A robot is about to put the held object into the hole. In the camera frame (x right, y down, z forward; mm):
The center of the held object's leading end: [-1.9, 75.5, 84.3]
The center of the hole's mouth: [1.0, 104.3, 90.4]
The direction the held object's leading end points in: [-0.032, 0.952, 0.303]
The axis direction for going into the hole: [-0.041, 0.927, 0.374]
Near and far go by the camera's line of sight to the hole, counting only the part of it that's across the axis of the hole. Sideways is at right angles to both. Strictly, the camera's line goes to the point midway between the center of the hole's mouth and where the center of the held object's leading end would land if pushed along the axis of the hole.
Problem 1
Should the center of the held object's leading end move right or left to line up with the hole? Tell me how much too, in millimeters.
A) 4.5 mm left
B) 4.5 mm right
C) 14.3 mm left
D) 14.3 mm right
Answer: B

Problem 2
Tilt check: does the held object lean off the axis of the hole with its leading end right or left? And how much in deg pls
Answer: 1° right

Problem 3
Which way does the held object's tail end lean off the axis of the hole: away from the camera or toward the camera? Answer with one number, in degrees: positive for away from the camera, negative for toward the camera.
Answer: 4

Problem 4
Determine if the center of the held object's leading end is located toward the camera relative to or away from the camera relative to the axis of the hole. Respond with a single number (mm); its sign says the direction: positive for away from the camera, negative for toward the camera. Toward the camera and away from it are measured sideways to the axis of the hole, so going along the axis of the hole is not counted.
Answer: 4.7
